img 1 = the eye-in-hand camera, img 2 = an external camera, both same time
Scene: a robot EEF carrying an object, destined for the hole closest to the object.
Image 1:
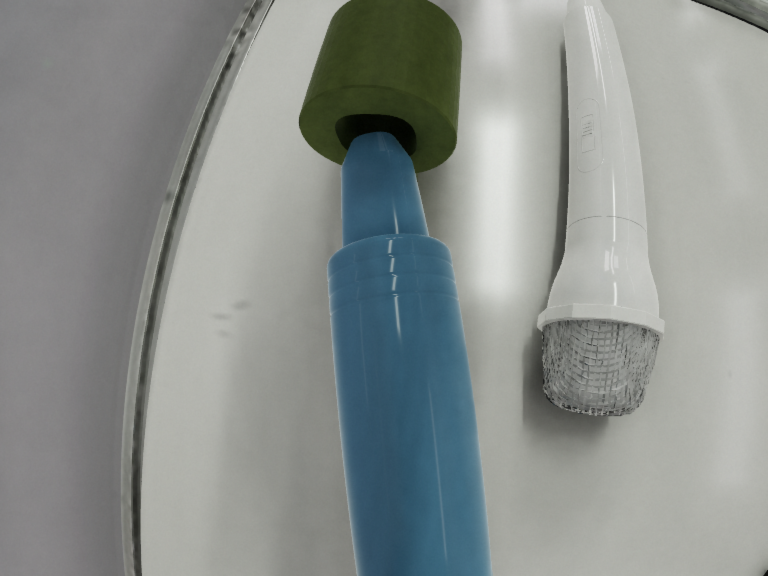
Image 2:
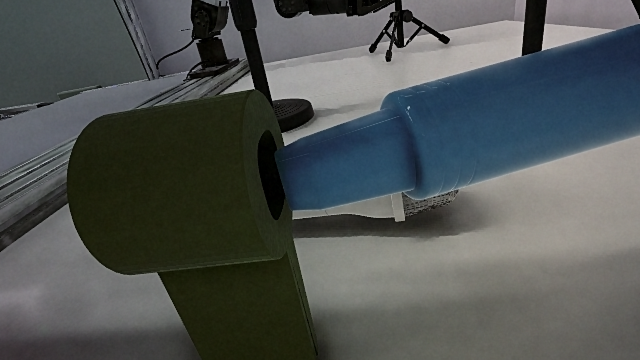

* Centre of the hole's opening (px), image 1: (376, 138)
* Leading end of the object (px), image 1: (375, 148)
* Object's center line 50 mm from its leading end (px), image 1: (394, 312)
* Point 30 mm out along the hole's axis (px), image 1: (360, 231)
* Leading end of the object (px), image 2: (281, 181)
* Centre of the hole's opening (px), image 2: (272, 174)
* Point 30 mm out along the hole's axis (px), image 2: (379, 159)
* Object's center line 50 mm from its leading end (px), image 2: (445, 135)
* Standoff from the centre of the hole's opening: 2.1 mm
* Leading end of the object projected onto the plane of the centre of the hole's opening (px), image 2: (274, 182)
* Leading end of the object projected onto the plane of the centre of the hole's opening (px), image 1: (376, 142)
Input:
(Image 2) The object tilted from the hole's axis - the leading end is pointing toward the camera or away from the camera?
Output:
Toward
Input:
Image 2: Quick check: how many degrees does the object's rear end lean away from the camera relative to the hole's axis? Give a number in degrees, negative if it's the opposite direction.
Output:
+12.3
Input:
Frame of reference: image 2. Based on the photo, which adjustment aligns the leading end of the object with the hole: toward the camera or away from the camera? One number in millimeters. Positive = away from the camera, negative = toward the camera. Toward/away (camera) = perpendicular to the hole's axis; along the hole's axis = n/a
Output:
-0.5
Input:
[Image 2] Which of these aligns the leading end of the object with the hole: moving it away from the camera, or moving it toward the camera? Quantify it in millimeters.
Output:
Toward, 0.5 mm
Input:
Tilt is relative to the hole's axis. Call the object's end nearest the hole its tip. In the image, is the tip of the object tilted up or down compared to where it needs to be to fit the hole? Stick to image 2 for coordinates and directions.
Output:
down
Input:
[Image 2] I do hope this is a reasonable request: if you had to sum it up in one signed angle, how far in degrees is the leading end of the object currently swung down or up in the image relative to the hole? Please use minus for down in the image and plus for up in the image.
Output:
-8.0°
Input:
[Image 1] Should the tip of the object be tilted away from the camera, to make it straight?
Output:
No
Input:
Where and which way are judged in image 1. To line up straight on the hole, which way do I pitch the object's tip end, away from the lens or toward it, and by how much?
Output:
Toward the lens, 6.2°
